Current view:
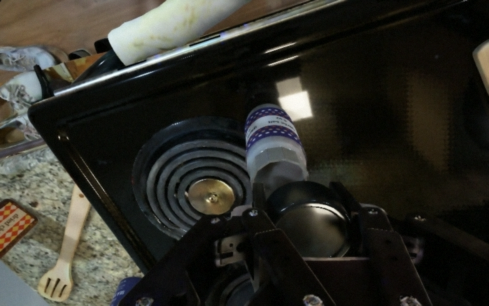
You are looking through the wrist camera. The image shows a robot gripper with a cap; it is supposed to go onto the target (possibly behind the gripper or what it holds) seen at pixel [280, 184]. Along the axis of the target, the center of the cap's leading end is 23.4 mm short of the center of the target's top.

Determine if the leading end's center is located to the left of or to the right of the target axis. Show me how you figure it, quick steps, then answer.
Leading end at (301, 213), target at (280, 184)
Gap along the axis ≈ 23.4 mm
Pushed straight on, it lands at (294, 189)
Its miss has a component of 12.4 px to the right
Scale that way ≈ 1.52 px/mm
Offset = 12.4 / 1.52 = 8.2 mm
=> right
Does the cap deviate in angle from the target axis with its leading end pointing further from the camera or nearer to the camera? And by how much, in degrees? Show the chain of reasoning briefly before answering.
If it were straight, the cap would be seen about 43° from end-on
It's seen about 37° from end-on
Its rear end leans 43 - 37 = 6° nearer to the camera, so its leading end points further from the camera
=> further, 6°
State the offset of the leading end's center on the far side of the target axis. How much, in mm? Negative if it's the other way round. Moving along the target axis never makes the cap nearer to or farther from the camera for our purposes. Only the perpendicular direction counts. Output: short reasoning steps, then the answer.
Leading end at (301, 213), target at (280, 184)
Gap along the axis ≈ 23.4 mm
Pushed straight on, it lands at (294, 189)
Its miss has a component of 7.9 px further from the camera
Scale that way ≈ 1.23 px/mm
Offset = 7.9 / 1.23 = 6.4 mm
=> 6.4
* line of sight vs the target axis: 36°
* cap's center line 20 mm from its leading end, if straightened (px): (308, 239)
